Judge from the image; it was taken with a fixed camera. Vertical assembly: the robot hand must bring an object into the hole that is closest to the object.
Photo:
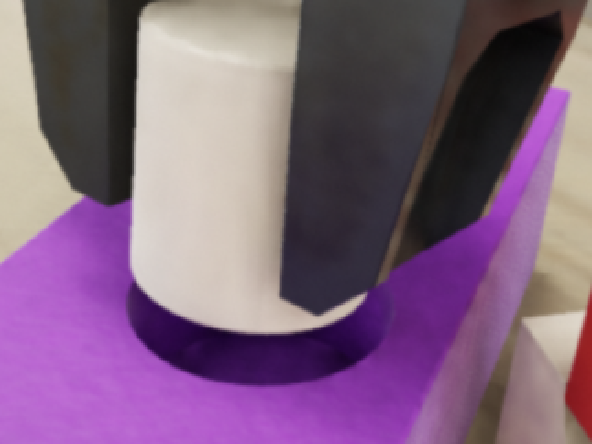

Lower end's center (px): [251, 271]
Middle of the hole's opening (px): [262, 297]
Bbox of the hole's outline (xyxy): [126, 227, 394, 385]
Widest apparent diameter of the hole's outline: 268 px
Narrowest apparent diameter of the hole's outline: 158 px
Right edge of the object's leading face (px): [368, 281]
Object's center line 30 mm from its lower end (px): [277, 29]
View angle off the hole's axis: 54°
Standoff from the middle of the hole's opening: 5 mm
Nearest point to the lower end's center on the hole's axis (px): [263, 265]
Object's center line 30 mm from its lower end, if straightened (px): [254, 35]

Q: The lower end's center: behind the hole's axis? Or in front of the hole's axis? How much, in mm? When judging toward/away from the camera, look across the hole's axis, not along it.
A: In front, 1 mm

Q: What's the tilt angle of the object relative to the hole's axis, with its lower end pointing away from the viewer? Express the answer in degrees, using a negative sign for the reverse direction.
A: -5

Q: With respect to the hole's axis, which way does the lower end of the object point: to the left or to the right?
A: Left

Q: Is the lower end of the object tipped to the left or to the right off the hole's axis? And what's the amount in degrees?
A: Left, 5°
